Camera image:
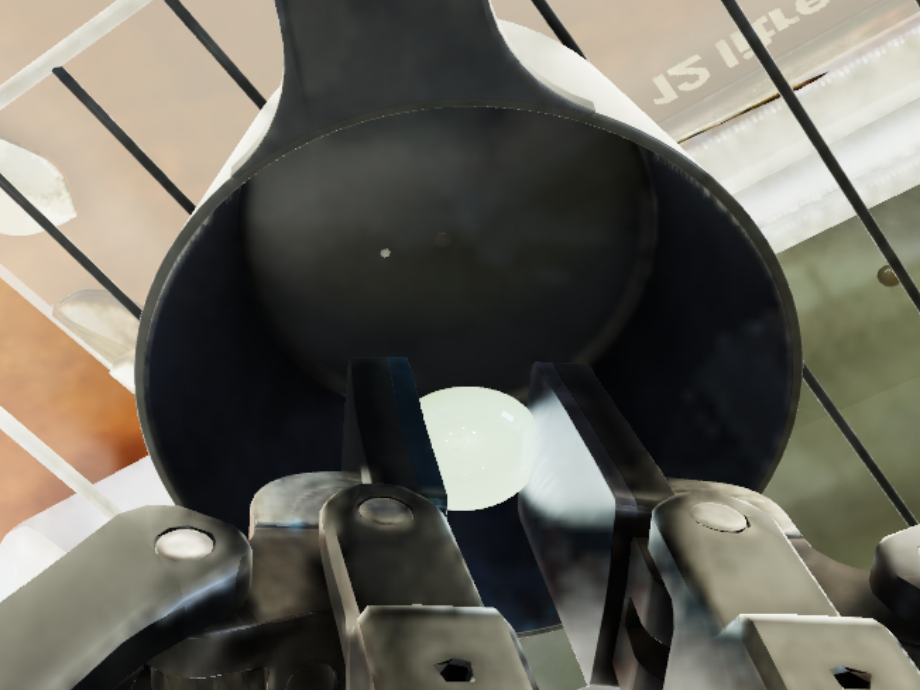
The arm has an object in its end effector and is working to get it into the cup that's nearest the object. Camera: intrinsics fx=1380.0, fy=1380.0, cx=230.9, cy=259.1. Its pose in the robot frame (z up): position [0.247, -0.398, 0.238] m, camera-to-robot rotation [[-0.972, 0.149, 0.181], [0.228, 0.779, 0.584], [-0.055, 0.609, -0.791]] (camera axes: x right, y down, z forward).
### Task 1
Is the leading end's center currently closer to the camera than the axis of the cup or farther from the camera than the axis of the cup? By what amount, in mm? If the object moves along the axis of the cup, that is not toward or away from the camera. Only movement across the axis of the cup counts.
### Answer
1 mm closer
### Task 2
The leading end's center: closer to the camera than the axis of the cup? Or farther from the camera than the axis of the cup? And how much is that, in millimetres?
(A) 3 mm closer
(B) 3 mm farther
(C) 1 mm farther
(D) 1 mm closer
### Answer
D
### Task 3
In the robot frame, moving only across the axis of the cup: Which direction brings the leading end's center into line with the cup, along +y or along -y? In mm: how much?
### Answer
1 mm +y
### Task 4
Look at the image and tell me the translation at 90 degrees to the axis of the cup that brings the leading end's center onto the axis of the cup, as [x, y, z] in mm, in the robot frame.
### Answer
[-0.1, 0.9, 0.0]
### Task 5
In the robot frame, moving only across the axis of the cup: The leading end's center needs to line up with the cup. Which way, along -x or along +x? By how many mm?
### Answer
0 mm
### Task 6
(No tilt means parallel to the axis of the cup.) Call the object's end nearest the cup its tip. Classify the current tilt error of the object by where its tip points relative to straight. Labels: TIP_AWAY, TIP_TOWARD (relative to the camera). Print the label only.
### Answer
TIP_TOWARD
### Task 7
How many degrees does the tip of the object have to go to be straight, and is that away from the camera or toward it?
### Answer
5°, away from the camera
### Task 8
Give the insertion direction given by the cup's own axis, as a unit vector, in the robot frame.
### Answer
[0.00, 0.00, -1.00]
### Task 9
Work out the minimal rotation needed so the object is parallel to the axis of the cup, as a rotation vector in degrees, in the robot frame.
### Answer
[5, 2, 0]
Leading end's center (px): x=460, y=425
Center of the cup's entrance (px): x=460, y=413
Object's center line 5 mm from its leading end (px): x=465, y=456
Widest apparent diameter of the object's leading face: 142 px
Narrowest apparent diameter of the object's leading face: 91 px
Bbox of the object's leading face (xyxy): [390, 377, 531, 470]
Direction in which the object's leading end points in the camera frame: [0.00, -0.67, 0.74]
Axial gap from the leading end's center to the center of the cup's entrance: 3 mm
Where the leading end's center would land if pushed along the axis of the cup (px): x=458, y=408
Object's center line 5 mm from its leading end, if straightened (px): x=463, y=454
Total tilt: 5°
